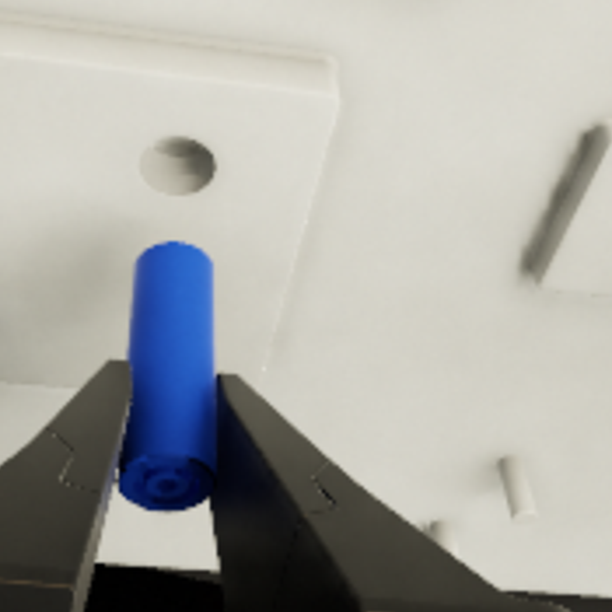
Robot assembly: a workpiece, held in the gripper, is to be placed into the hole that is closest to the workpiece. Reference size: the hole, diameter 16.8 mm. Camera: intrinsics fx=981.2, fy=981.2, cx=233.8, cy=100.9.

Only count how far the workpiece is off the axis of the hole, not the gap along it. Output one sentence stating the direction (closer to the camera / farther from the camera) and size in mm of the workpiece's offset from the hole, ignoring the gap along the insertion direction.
The workpiece is 6 mm farther from the camera.
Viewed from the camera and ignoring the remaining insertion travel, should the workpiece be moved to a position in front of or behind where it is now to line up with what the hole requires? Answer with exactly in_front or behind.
in_front
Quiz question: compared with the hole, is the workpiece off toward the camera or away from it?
Away from it
